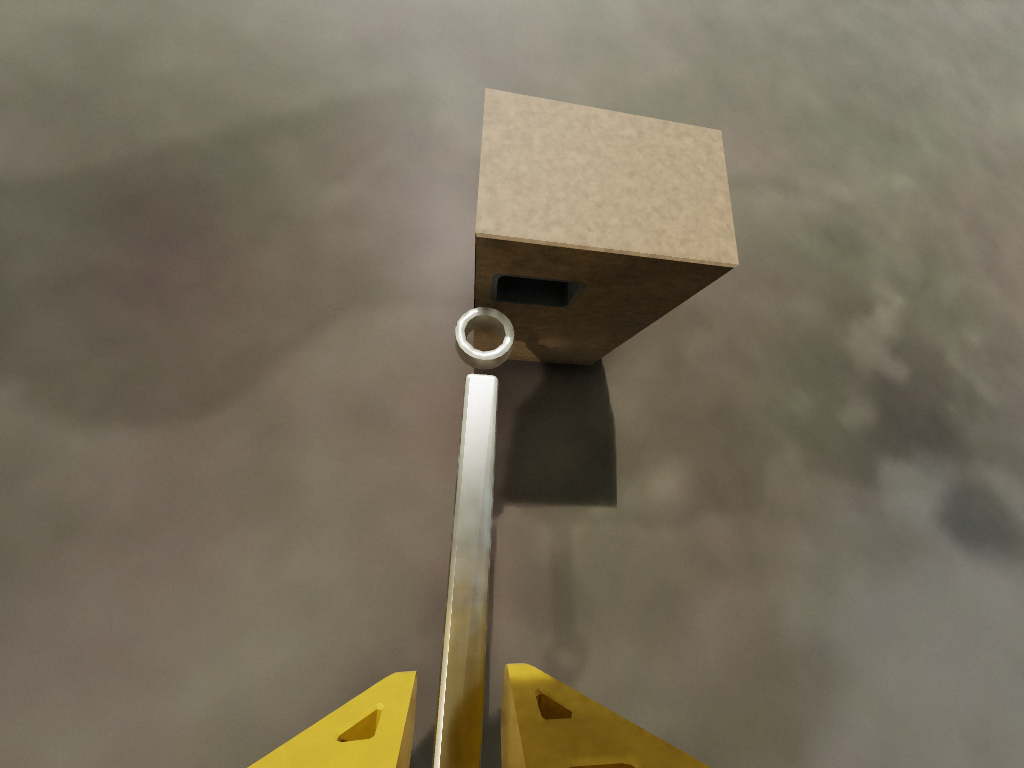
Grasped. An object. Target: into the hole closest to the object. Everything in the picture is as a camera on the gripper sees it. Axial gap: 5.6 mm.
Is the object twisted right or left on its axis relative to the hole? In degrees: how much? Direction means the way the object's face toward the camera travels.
0°

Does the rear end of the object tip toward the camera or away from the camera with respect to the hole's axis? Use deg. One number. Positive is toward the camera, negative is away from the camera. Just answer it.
6

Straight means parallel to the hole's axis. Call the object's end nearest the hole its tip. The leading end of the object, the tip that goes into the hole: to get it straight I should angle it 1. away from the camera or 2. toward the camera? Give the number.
2

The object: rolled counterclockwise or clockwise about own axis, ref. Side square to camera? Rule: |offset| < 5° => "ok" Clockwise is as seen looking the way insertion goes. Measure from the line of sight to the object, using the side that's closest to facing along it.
ok

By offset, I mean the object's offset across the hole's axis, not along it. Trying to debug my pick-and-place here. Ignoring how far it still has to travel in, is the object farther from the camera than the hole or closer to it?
Farther

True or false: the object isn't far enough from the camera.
False

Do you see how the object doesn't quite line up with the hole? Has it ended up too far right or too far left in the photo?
It's ended up too far left.

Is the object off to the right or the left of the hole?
It's off to the left.

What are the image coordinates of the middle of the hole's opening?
[535, 292]

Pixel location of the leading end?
[486, 312]

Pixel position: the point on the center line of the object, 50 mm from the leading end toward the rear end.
[472, 521]

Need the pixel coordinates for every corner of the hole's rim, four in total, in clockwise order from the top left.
[498, 275], [581, 283], [566, 306], [494, 300]

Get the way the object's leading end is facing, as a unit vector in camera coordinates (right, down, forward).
[0.03, -0.95, 0.32]

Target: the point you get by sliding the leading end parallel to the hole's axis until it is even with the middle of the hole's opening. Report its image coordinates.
[487, 293]

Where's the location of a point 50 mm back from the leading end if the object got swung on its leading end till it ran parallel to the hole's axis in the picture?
[474, 517]

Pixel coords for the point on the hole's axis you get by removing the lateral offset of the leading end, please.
[535, 312]
